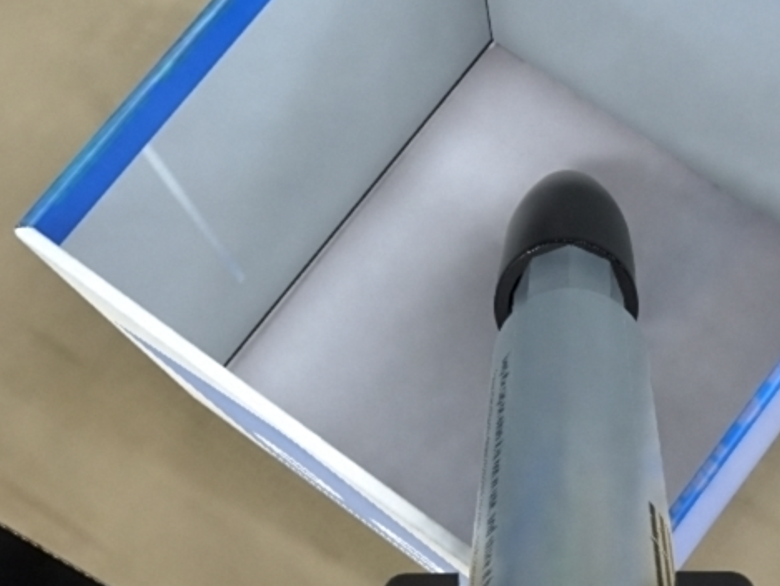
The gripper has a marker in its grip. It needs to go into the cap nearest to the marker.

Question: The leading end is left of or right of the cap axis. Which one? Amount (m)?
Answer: 0.0003 m right
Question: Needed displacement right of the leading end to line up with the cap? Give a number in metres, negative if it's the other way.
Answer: -0.0003
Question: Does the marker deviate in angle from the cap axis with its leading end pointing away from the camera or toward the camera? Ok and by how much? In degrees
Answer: 1° away
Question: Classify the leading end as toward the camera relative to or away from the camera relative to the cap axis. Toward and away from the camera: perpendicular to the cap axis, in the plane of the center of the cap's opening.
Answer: toward
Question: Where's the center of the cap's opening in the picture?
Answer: [566, 309]
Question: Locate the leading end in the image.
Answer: [568, 296]
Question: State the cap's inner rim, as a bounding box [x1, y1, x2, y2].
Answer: [507, 253, 624, 362]
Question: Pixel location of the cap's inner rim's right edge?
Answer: [625, 310]
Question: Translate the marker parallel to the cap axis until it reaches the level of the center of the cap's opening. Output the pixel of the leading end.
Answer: [568, 292]
